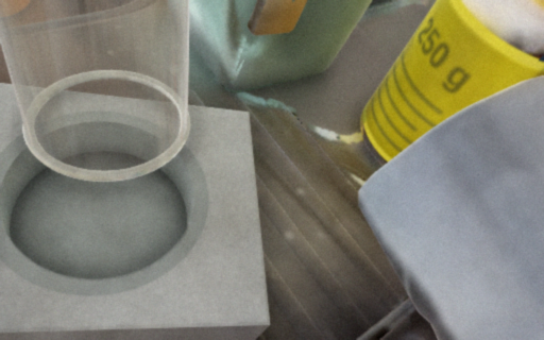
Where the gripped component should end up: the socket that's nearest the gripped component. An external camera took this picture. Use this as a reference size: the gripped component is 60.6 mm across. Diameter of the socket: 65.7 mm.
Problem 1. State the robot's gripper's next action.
Tilt the gripped component's upper end 5° right and 8° toward the camera, pivoting on its leading end. Shift the gripped component 2.8 mm left and 28.2 mm toward the camera. Then guide it straight in.
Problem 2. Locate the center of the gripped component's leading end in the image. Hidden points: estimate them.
[111, 123]
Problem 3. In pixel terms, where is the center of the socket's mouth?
[103, 191]
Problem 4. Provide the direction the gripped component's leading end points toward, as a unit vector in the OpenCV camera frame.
[-0.17, 0.66, 0.73]
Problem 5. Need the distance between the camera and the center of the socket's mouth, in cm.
17.3 cm
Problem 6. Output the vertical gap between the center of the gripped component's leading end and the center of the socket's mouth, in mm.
4.5
